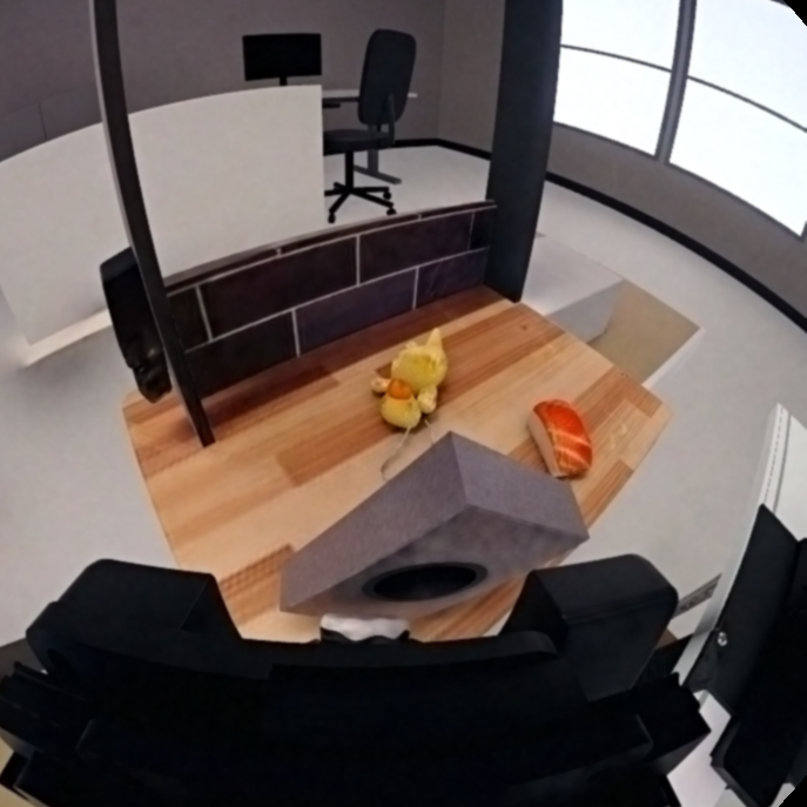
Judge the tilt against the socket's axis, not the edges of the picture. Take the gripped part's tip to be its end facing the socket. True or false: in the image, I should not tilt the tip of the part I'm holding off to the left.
False

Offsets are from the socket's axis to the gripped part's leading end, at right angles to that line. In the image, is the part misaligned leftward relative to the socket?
Yes

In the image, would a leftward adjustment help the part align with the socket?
No

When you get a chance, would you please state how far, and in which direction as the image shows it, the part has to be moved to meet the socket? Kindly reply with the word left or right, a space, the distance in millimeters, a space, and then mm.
right 23.4 mm

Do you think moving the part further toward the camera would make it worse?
No

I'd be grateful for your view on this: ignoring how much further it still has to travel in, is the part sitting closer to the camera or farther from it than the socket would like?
farther

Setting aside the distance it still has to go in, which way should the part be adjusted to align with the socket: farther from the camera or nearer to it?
Nearer

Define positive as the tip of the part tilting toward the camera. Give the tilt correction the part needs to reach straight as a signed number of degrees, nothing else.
-15
